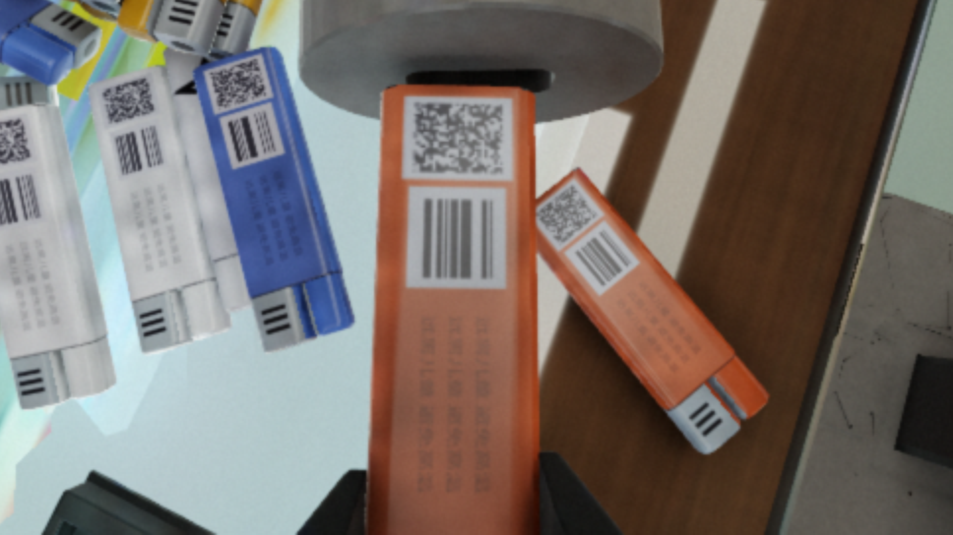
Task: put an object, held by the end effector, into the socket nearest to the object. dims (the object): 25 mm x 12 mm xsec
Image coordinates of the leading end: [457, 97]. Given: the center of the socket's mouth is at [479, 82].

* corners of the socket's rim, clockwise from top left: [403, 71], [557, 68], [548, 93], [409, 95]
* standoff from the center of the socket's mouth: 5 mm
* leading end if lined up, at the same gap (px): [480, 111]
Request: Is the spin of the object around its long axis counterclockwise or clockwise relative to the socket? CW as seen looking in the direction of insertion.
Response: clockwise
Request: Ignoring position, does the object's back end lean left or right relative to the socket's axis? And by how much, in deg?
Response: 1.4° left
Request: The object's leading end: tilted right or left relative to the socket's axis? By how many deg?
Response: 1.4° right
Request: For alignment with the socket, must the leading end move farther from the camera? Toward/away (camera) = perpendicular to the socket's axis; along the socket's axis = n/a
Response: yes
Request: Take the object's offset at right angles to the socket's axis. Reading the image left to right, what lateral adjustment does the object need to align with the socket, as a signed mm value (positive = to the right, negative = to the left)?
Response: +4 mm
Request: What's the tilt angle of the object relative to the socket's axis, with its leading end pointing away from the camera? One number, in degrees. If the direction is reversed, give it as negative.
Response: 2.5
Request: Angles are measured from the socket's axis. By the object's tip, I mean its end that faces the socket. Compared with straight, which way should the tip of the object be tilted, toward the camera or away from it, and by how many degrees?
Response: Toward the camera, 2.5°
